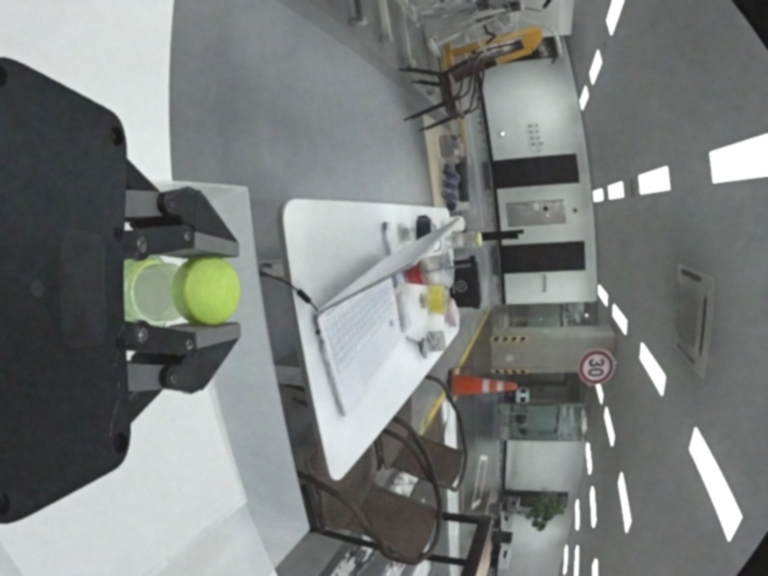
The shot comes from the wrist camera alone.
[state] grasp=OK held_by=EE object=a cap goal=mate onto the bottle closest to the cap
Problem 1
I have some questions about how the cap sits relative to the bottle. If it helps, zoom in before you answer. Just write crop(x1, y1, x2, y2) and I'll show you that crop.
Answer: crop(90, 200, 240, 350)
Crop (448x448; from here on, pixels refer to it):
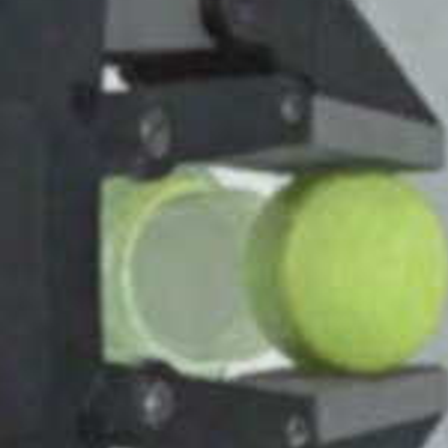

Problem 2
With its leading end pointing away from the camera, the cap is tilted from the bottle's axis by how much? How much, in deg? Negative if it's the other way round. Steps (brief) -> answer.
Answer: If it were straight, the cap would be seen about 38° from end-on
It's seen about 29° from end-on
Its back end leans 38 - 29 = 9° closer to the camera, so its leading end points farther from the camera
So: 9

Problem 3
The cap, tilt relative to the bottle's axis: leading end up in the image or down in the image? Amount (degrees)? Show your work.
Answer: Leading end at [330, 271]
10 mm back along its center line: [363, 270]
If it were straight, that would be at [372, 268]
The difference has a component of 0.9 px down in the image
At about 7.01 px/mm, that's 0.9 / 7.01 = 0.1 mm
Its back end leans asin(0.1 / 10) = 1° that way, so its leading end points up in the image
So: up, 1°

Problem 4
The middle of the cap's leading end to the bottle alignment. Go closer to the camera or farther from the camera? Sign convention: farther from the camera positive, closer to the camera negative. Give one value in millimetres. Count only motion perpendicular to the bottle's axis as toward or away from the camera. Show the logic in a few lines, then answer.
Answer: Leading end at [330, 271], bottle at [237, 274]
Gap along the axis ≈ 8.0 mm
Pushed straight on, it lands at [299, 272]
Its miss has a component of 61.9 px farther from the camera
Scale that way ≈ 5.18 px/mm
Offset = 61.9 / 5.18 = 11.9 mm
So: -11.9

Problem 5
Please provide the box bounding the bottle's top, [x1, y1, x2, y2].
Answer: [164, 188, 304, 361]

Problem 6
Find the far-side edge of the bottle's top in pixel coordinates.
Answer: [304, 270]

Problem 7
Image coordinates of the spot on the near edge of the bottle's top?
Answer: [164, 278]

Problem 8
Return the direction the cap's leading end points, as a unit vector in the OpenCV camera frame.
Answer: [-0.84, 0.02, 0.54]
